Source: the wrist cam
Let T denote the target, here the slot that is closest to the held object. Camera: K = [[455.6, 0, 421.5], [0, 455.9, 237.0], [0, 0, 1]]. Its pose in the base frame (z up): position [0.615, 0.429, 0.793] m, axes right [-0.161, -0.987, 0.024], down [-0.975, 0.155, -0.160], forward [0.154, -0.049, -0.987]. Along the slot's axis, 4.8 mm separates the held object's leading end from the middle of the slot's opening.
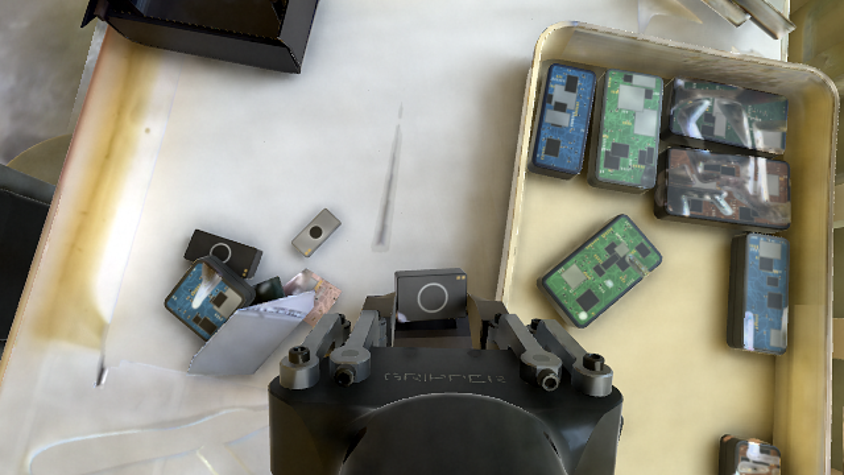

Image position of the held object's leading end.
[430, 316]
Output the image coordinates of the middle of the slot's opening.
[421, 324]
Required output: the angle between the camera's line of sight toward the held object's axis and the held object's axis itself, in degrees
69°
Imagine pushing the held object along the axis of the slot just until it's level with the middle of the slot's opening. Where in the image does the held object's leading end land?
[430, 325]
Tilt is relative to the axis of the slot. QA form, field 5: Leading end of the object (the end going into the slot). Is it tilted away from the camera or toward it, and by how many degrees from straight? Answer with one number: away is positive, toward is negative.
-4°
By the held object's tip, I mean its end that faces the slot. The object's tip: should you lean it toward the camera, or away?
away
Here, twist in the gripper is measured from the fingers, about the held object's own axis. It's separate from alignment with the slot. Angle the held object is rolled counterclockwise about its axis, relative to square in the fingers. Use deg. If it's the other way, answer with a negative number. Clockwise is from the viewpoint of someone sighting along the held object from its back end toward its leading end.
11
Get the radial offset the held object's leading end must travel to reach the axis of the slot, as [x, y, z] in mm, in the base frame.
[0.9, 4.8, -0.6]
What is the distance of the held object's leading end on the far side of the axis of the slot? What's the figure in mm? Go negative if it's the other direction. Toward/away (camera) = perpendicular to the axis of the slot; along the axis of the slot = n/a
-0.5
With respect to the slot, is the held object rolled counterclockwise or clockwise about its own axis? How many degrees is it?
counterclockwise, 10°
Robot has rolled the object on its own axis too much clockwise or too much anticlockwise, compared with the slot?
anticlockwise
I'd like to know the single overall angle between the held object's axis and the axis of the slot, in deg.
5°
